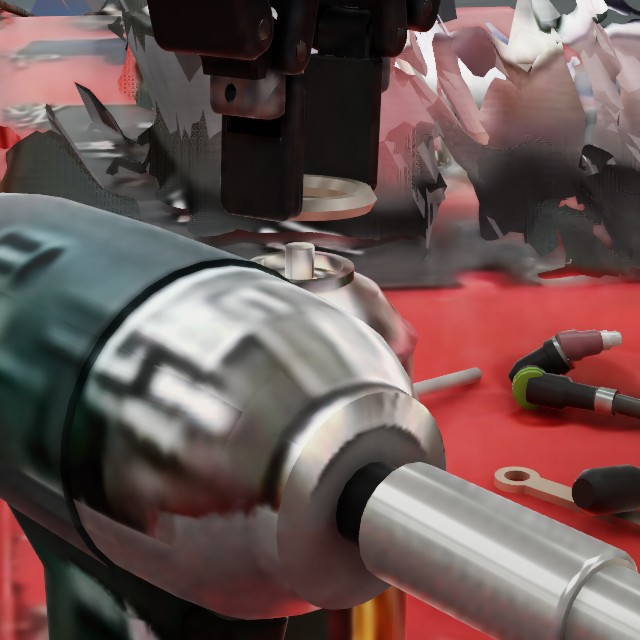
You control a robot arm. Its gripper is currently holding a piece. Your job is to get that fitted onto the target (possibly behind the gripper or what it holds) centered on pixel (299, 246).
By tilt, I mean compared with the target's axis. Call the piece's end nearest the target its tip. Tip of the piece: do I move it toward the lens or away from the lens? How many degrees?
Away from the lens, 4°
